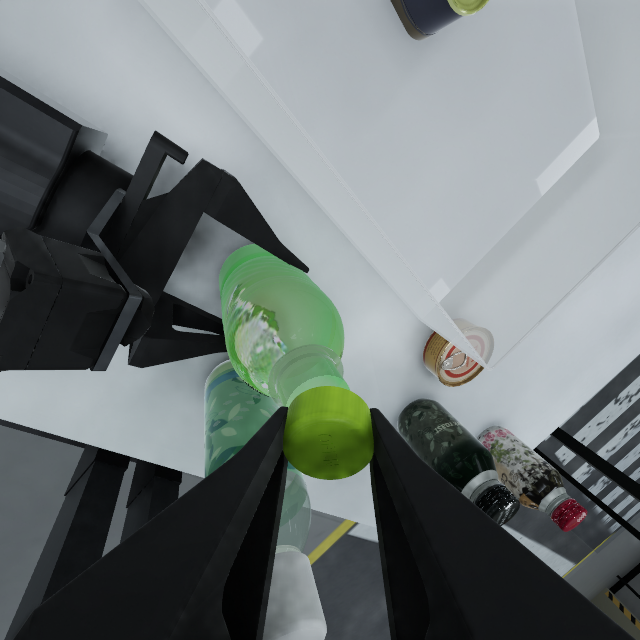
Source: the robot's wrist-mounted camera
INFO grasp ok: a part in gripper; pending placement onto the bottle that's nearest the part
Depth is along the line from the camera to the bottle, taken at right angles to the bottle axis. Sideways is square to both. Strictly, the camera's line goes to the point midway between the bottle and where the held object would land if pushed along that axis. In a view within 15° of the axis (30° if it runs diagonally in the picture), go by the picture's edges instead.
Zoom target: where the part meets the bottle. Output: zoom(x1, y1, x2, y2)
zoom(270, 320, 400, 450)
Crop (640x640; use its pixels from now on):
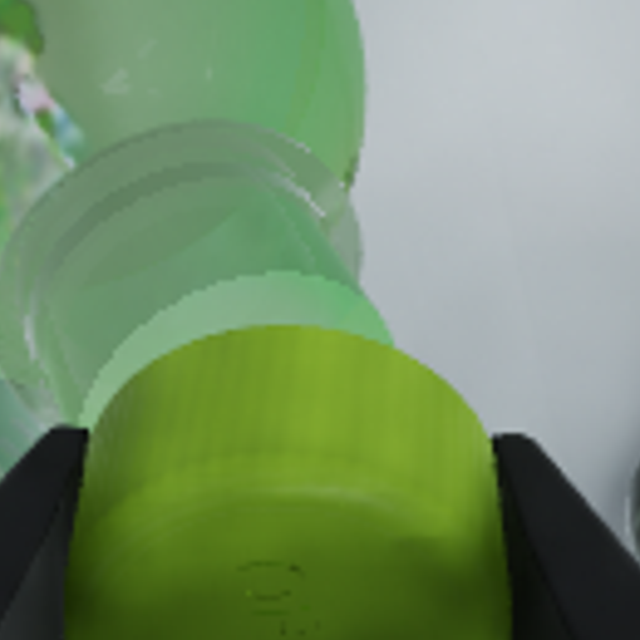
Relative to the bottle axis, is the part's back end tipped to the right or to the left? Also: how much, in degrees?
left, 21°
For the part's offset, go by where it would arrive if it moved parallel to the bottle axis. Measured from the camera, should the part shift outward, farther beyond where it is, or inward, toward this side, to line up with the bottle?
Inward
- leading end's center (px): (289, 490)
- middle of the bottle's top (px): (243, 415)
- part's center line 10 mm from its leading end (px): (286, 601)
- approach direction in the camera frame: [-0.33, -0.41, 0.85]
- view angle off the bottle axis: 45°
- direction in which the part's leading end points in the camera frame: [0.05, -0.44, 0.89]
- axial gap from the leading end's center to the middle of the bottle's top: 6.0 mm
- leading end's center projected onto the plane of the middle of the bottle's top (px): (261, 435)
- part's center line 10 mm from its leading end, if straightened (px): (343, 593)
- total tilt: 22°
